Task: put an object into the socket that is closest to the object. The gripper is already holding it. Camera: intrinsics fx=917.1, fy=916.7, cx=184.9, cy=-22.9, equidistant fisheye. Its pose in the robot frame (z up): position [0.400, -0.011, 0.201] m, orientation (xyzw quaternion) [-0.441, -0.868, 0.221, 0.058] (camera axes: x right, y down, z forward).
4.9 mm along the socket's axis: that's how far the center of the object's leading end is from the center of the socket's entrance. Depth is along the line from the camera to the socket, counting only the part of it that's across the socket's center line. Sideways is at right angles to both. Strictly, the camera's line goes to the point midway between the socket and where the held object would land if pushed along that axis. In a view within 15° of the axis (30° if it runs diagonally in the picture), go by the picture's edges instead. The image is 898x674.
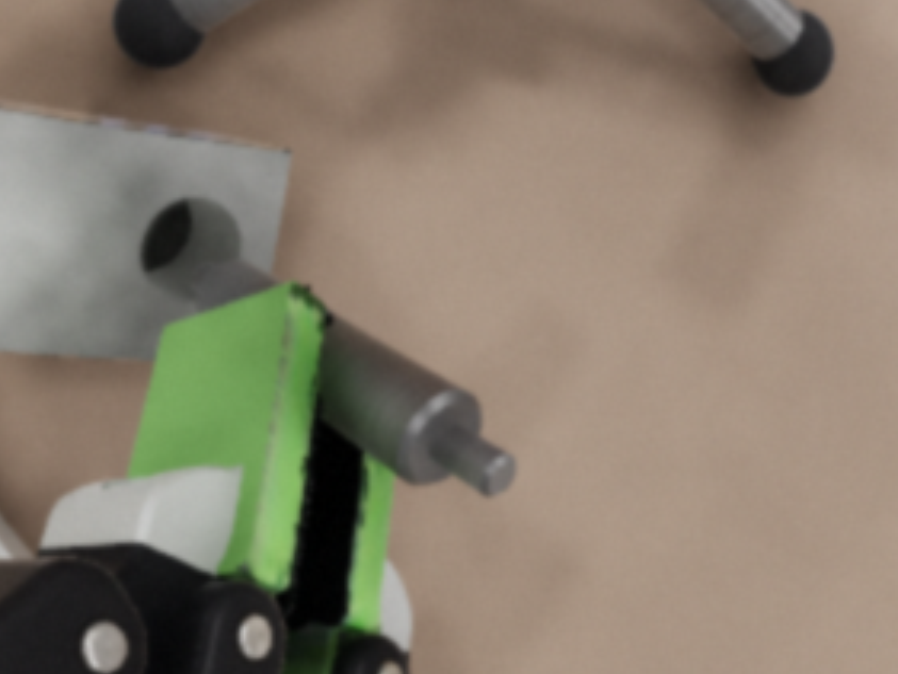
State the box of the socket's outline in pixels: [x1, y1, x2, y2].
[140, 197, 241, 301]
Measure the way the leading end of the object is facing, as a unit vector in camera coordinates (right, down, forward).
[-0.42, -0.04, 0.91]
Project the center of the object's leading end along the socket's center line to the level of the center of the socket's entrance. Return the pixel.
(190, 268)
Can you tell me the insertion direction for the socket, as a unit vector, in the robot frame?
[0.00, -0.59, -0.81]
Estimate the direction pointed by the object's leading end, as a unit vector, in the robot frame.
[-0.04, -0.65, -0.76]
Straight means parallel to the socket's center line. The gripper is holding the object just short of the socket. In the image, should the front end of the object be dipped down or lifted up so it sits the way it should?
down
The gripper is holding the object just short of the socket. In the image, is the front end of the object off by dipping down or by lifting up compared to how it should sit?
up
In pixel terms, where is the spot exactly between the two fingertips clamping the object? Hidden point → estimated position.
(280, 353)
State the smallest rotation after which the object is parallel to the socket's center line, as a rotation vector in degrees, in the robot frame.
[5, -2, 1]
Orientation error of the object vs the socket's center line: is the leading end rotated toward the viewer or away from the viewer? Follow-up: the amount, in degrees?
Toward, 4.2°
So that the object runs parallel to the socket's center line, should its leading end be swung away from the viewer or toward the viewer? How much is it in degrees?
Away, 4.2°
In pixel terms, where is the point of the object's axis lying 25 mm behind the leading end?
(282, 332)
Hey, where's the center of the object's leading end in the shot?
(202, 275)
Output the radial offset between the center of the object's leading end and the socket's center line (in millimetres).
3.1 mm
